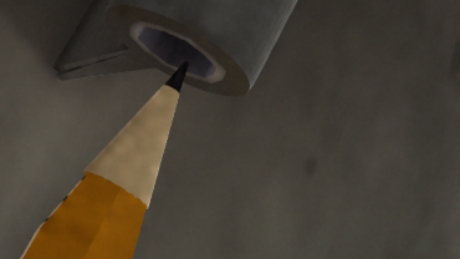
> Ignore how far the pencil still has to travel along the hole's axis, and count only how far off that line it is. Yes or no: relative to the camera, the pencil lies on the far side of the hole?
No
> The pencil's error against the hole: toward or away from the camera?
Toward
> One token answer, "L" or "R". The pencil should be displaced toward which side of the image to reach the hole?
L
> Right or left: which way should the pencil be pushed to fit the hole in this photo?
It should be pushed to the left.
